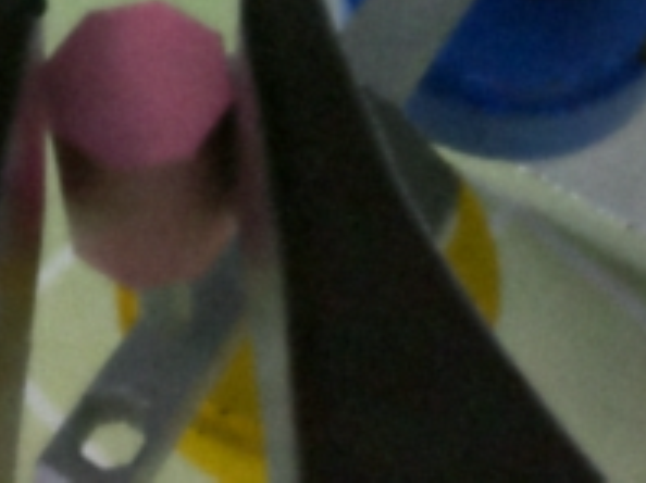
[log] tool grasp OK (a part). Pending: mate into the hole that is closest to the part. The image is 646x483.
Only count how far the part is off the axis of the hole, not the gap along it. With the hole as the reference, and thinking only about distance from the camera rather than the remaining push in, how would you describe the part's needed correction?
Closer to the camera

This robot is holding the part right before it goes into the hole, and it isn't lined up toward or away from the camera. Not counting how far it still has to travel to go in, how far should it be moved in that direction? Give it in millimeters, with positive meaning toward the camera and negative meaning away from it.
+8.2 mm

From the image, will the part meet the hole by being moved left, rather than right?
Yes
